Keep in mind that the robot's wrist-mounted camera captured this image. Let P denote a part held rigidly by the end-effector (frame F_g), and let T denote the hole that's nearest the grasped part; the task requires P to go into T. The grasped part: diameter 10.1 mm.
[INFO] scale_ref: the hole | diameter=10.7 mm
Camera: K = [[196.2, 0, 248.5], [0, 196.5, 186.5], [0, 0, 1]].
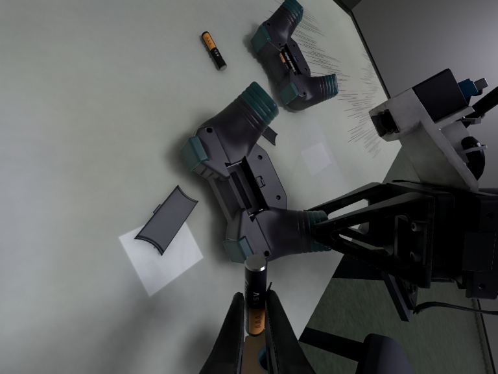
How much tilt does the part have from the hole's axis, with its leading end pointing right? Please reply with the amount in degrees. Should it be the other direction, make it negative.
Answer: 0

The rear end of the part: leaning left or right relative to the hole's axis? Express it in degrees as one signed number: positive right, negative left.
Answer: 0

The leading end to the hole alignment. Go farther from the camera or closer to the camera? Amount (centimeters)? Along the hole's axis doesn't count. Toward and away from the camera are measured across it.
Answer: 0.31 cm closer

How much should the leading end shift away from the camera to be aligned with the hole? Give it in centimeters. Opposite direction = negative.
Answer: -0.31

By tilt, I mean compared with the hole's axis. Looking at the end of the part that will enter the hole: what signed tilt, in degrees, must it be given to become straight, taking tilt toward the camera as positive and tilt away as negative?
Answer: -2°

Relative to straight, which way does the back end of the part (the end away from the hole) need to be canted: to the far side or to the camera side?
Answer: Camera side
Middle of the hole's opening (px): (268, 358)
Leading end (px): (254, 328)
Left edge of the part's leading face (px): (245, 327)
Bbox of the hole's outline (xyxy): [258, 347, 278, 370]
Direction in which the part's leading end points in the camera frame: [0.00, 0.93, 0.38]
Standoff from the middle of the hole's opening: 1.95 cm
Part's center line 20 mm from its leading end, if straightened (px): (254, 302)
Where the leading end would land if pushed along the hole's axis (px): (254, 349)
